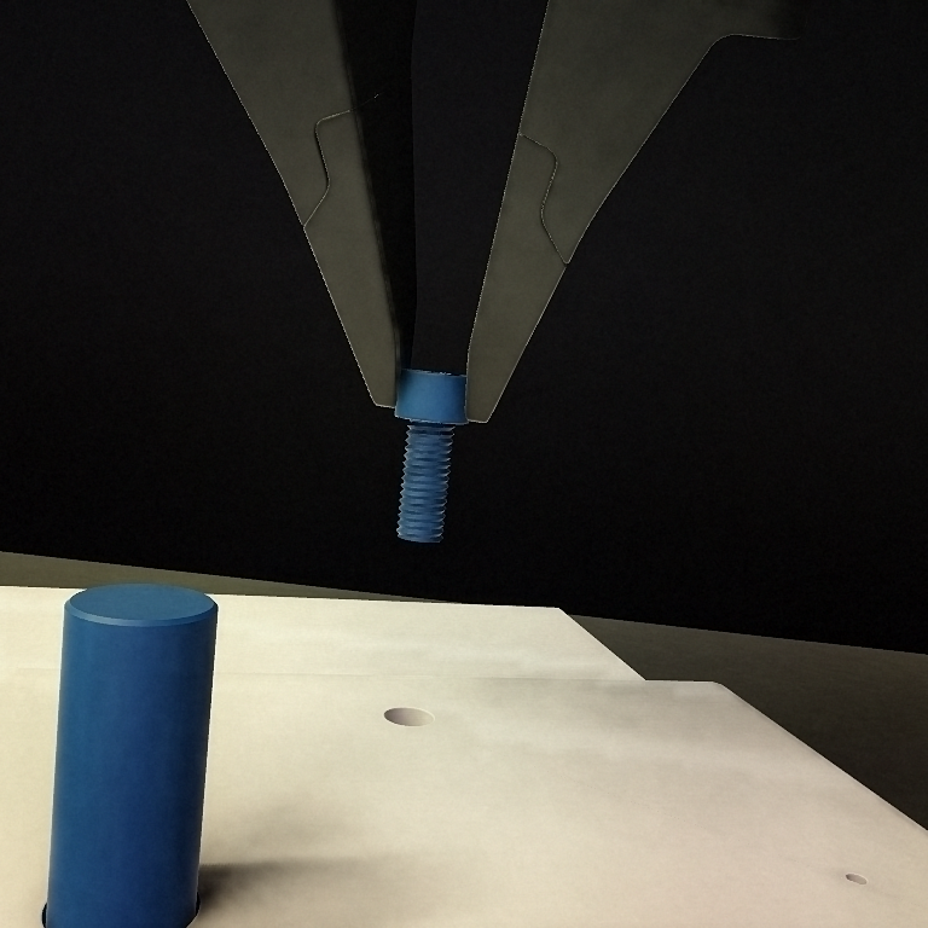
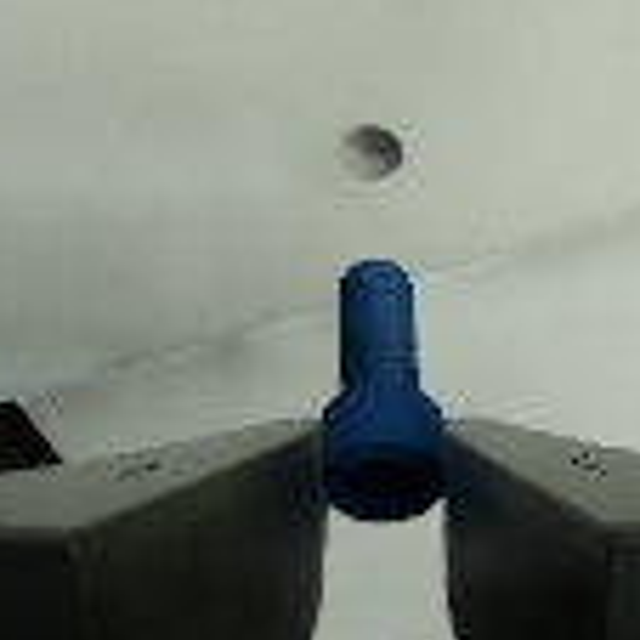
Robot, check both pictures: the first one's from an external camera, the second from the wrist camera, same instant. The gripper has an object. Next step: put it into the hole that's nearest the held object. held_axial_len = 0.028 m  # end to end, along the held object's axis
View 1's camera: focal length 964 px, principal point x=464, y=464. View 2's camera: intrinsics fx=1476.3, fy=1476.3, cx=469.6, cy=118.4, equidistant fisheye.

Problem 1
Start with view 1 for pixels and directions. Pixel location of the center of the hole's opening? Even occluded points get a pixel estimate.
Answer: x=409, y=715
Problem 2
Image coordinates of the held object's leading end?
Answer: x=419, y=537
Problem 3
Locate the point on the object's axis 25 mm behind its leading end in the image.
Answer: x=434, y=392
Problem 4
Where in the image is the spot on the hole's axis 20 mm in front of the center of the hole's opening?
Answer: x=419, y=609
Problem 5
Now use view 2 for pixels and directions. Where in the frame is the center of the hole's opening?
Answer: x=368, y=155
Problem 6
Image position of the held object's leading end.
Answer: x=376, y=286
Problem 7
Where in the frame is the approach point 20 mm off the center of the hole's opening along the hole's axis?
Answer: x=372, y=254
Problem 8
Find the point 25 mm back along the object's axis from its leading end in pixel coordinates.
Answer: x=382, y=458
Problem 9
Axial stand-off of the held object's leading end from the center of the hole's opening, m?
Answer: 0.035 m
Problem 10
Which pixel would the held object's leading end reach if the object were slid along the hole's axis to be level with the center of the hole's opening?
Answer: x=367, y=105
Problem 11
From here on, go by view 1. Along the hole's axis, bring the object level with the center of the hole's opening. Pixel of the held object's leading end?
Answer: x=400, y=731
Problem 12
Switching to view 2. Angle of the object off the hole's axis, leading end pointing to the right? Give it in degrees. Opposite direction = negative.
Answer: 0
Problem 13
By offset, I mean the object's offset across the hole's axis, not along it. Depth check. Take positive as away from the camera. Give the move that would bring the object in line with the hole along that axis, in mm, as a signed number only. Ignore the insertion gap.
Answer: +8
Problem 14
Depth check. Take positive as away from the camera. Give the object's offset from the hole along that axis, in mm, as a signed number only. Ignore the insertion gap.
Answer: -8
